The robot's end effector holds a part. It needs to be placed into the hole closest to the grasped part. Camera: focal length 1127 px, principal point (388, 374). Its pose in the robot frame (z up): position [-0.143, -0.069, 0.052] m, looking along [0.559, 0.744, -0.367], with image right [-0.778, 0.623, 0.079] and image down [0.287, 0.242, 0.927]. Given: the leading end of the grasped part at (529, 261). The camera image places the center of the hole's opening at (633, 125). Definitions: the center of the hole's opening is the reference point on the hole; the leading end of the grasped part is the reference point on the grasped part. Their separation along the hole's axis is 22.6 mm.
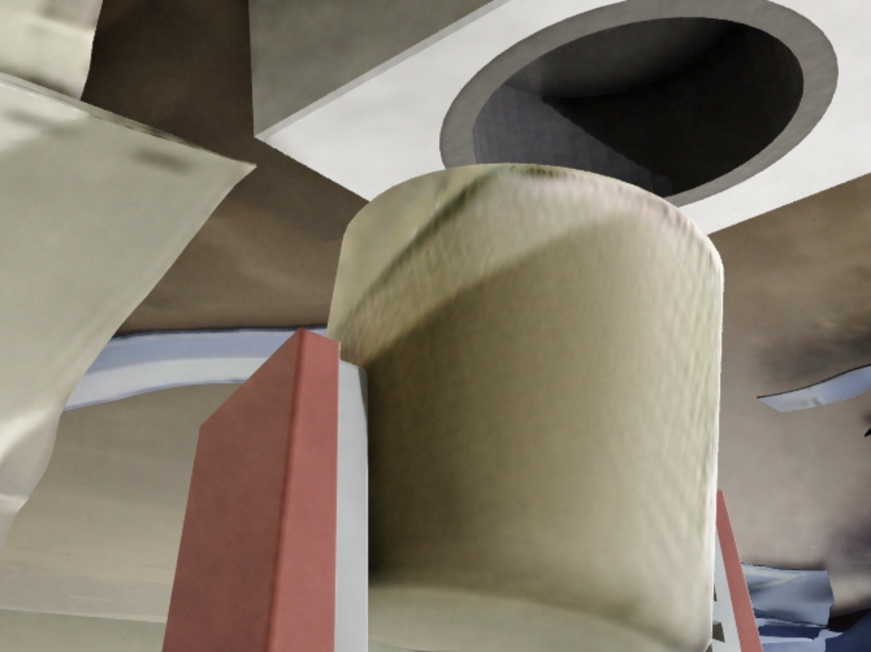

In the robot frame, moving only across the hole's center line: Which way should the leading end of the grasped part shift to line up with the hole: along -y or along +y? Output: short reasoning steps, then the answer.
Move right ≈ 13.4 mm, along [-0.91, 0.42, 0.00]
Move to the far side ≈ 14.9 mm, along [0.42, 0.91, 0.00]
y: 13.4 × 0.42 + 14.9 × 0.91 = 19.2 mm
Answer: +y
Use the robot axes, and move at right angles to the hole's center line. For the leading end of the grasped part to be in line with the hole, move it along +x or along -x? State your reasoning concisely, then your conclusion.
Move right ≈ 13.4 mm, along [-0.91, 0.42, 0.00]
Move to the far side ≈ 14.9 mm, along [0.42, 0.91, 0.00]
x: 13.4 × -0.91 + 14.9 × 0.42 = -5.9 mm
Answer: -x
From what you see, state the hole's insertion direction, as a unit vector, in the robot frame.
[0.00, 0.00, -1.00]
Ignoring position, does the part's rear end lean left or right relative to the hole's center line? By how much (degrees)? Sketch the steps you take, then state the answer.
Leading end at (529, 261)
30 mm back along its center line: (498, 550)
If it were straight, that would be at (569, 553)
The difference has a component of 68.5 px left
At about 10.95 px/mm, that's 68.5 / 10.95 = 6.3 mm
Its rear end leans asin(6.3 / 30) = 12° that way, so its leading end points right
Answer: 12 degrees left
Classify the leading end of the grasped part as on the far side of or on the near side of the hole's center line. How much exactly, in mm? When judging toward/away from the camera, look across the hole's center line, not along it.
14.9 mm to the near side
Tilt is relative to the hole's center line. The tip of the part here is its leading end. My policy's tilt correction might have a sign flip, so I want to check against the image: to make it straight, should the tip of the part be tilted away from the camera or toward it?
The tip should be tilted toward the camera.
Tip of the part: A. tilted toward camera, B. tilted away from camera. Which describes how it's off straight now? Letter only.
B
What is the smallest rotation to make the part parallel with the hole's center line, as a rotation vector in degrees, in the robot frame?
[-8, -9, 0]
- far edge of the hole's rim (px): (639, 203)
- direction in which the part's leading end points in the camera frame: [0.14, -0.92, 0.37]
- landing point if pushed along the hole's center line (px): (503, 76)
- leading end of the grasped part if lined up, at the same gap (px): (665, 297)
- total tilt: 13 degrees
